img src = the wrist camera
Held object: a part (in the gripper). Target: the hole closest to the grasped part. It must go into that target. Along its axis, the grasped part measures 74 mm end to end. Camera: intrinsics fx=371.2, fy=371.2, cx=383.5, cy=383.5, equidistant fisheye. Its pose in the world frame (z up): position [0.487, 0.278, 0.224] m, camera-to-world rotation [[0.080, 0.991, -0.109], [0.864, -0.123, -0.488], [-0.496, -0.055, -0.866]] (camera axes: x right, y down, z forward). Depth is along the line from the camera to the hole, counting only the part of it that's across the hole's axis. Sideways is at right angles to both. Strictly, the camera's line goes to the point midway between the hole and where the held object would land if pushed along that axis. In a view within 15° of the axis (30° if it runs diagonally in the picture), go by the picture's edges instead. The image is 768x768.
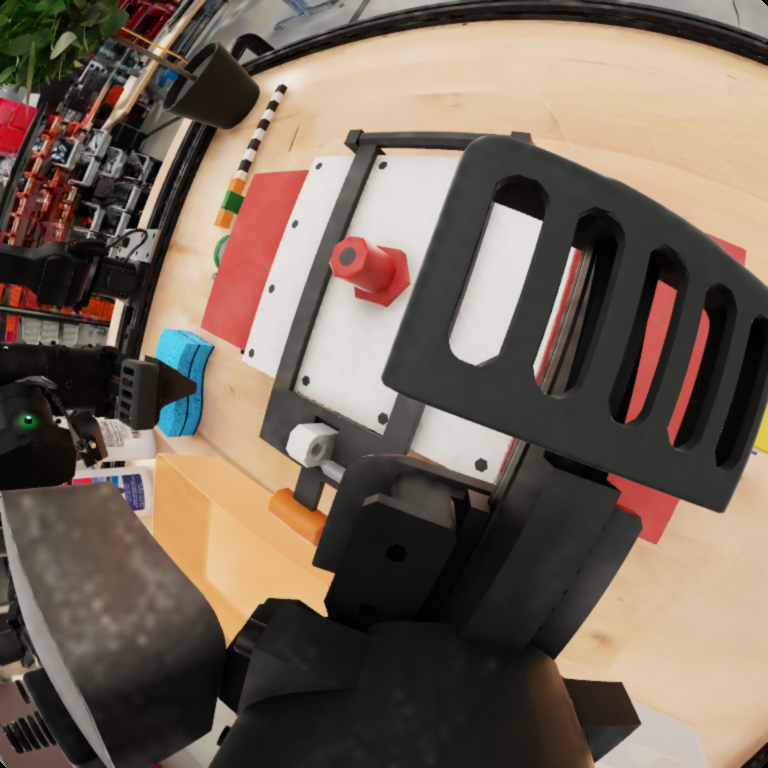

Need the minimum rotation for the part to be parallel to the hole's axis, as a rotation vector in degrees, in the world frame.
[-1, 1, 0]
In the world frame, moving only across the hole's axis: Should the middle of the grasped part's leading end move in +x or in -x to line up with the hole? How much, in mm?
3.7 mm -x
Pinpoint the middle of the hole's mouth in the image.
(318, 451)
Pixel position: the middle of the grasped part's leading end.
(321, 462)
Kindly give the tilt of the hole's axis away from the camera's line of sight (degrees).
57.3
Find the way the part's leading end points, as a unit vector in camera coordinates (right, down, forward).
[-0.80, -0.34, 0.49]
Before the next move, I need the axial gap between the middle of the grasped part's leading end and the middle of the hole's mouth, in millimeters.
3.5
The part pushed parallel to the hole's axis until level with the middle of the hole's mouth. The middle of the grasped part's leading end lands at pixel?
(315, 459)
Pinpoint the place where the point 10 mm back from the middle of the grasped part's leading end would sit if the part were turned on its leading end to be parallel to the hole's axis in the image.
(338, 473)
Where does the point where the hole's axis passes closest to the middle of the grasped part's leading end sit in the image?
(324, 454)
